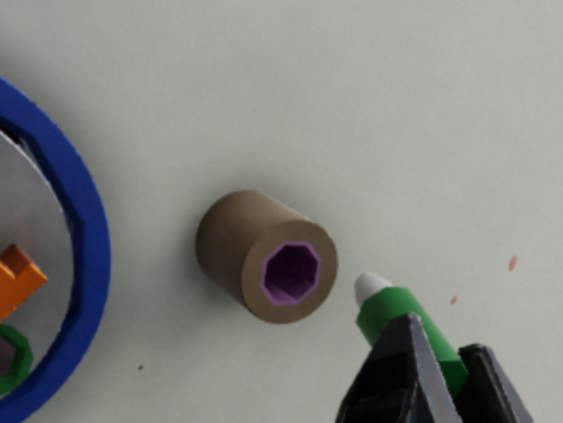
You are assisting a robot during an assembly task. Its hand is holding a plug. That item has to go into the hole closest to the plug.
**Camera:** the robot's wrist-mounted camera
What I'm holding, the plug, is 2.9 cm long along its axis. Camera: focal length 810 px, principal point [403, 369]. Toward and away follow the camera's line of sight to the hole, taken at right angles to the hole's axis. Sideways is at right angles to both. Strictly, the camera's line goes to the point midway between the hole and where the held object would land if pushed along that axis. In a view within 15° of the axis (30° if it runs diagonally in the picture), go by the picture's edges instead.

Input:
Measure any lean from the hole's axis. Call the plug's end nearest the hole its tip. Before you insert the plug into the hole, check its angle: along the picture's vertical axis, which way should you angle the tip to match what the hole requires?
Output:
Down
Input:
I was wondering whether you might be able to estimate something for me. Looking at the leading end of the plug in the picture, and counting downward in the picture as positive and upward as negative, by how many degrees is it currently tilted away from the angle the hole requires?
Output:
-16°
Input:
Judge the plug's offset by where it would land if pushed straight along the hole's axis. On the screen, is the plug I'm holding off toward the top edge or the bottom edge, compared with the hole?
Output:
top
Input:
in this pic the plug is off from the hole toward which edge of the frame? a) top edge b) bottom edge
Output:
a
